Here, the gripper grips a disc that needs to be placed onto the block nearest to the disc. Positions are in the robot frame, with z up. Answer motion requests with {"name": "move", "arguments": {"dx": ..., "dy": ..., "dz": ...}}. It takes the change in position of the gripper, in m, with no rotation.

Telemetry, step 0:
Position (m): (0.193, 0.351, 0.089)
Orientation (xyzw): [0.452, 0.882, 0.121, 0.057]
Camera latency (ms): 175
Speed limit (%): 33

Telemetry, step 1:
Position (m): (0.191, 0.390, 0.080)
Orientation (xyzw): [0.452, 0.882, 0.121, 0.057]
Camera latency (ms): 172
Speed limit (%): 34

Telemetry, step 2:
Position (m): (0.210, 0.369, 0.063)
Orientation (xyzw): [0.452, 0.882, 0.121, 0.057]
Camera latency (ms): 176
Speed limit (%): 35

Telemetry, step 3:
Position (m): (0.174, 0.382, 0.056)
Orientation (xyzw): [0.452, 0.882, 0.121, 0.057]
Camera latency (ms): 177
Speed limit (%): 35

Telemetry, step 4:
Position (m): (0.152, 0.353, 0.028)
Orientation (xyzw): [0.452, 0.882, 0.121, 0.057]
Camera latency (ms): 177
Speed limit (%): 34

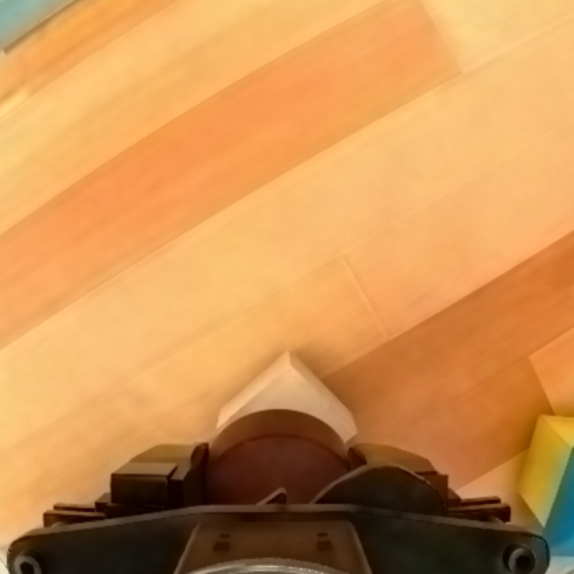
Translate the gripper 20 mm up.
{"name": "move", "arguments": {"dx": 0.000, "dy": 0.000, "dz": 0.020}}

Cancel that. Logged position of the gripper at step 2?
(0.210, 0.369, 0.063)

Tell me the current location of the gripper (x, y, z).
(0.152, 0.353, 0.028)
